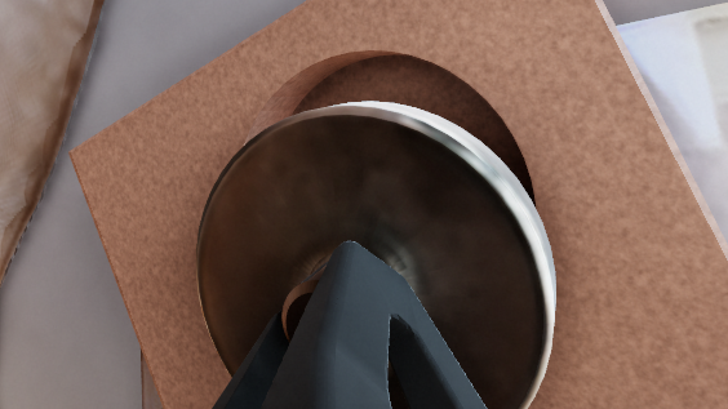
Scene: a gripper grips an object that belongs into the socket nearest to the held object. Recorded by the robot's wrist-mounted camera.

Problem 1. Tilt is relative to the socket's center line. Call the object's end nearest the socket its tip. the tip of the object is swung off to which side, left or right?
left
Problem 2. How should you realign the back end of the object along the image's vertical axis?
Tilt it up
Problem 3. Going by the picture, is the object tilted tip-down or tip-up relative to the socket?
tip-up
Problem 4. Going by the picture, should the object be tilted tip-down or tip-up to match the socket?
tip-down
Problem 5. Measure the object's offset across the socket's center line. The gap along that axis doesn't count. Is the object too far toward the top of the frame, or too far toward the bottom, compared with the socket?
Too far toward the bottom
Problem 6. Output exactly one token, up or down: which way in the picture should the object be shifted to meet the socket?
up
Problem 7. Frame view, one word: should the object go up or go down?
up
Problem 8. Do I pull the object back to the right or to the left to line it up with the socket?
left
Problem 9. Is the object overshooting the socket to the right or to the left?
right
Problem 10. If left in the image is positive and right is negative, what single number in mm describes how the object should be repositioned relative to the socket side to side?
+5 mm
